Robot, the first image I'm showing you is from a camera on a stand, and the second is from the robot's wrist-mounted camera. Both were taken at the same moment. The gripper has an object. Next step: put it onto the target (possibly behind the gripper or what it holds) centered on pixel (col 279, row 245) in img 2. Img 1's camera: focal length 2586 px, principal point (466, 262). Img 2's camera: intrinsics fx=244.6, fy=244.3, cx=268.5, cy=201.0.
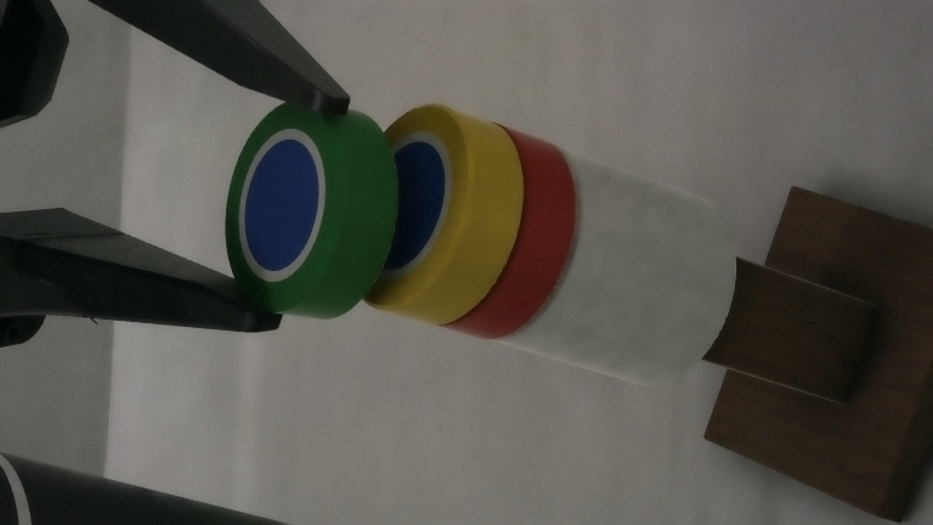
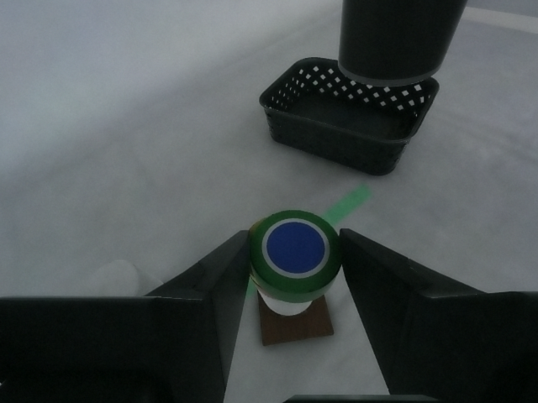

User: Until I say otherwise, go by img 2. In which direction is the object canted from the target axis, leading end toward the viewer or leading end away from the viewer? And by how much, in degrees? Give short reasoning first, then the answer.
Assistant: Leading end at (294, 259)
10 mm back along its center line: (295, 249)
If it were straight, that would be at (292, 250)
The difference has a component of 1.1 px away from the viewer
At about 2.12 px/mm, that's 1.1 / 2.12 = 0.5 mm
Its rear end leans asin(0.5 / 10) = 3° that way, so its leading end points toward the viewer
Answer: 3° toward

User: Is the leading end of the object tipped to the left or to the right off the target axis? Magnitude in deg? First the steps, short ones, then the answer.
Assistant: Leading end at (294, 259)
10 mm back along its center line: (295, 249)
If it were straight, that would be at (292, 250)
The difference has a component of 2.6 px to the right
At about 2.28 px/mm, that's 2.6 / 2.28 = 1.1 mm
Its rear end leans asin(1.1 / 10) = 6° that way, so its leading end points to the left
Answer: 6° left

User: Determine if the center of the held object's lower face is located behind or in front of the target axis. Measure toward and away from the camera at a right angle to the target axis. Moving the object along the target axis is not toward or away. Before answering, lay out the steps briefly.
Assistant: Img 2: leading end at (294, 259), target at (279, 245)
Img 1: leading end at (337, 214), target at (404, 205)
Let g be the gap along the axis, d the offset away from img 2's camera, and s the offset to the right in img 2
s ≈ 6.0 mm
In img 2 it looks -7.7 mm out along the axis: 0.44 g + 0.9 d - 0.05 s = -7.7
In img 1 it looks 11.5 mm out along the axis: 0.84 g - 0.54 d + 0.02 s = 11.5
Solving: g = 6.3 mm, d = -11.3 mm
Answer: in front

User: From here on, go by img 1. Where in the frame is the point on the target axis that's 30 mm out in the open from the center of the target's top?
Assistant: (272, 161)

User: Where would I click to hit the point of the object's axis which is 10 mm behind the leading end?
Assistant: (294, 207)

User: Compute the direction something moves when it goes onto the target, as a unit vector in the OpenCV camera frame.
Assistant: [0.79, 0.25, 0.57]

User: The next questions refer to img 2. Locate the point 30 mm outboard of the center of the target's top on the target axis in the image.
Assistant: (271, 214)

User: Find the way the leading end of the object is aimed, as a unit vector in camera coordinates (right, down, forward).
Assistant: [0.03, 0.64, 0.77]

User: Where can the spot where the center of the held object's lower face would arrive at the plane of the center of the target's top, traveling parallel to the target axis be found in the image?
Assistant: (294, 264)

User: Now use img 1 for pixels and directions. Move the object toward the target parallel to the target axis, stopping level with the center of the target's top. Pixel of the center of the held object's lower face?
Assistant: (364, 223)
